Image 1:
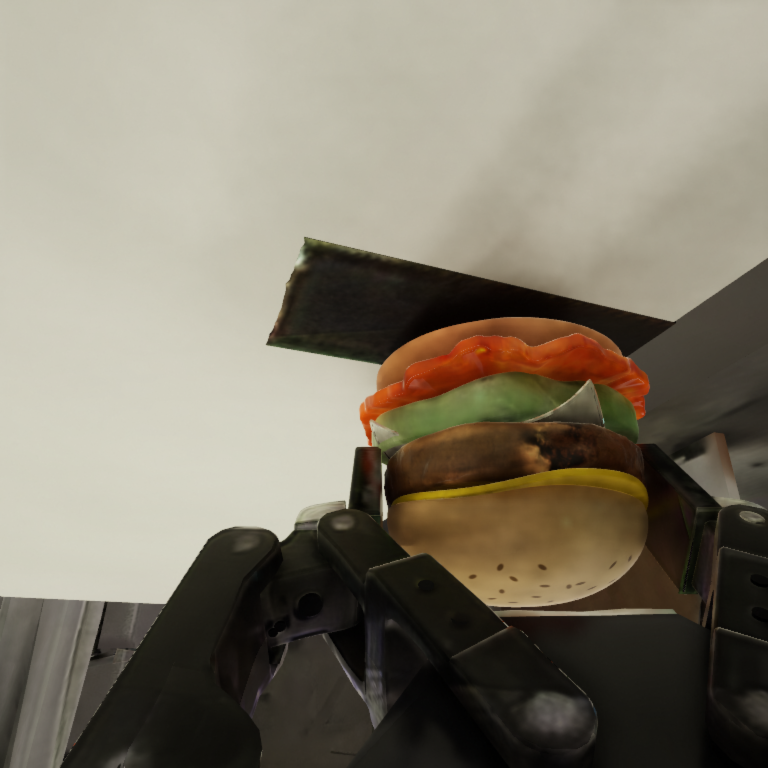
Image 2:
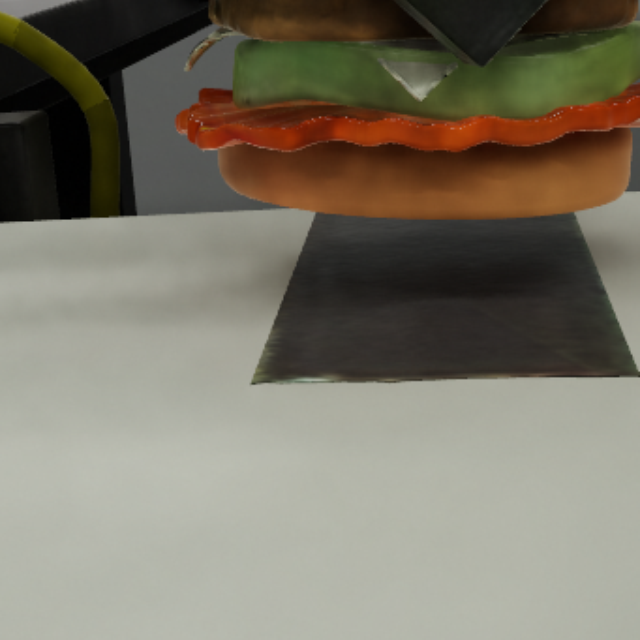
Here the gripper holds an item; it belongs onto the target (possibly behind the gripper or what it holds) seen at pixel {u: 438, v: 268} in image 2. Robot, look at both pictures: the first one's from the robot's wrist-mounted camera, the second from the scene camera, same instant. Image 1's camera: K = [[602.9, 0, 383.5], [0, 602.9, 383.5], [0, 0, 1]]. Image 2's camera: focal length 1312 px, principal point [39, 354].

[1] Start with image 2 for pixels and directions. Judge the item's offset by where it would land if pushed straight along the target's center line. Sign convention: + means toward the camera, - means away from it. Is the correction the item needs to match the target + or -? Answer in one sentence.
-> The correction is +.
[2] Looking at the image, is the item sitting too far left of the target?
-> Yes
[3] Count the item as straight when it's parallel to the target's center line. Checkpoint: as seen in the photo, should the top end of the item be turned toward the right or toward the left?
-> left
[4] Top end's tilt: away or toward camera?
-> away
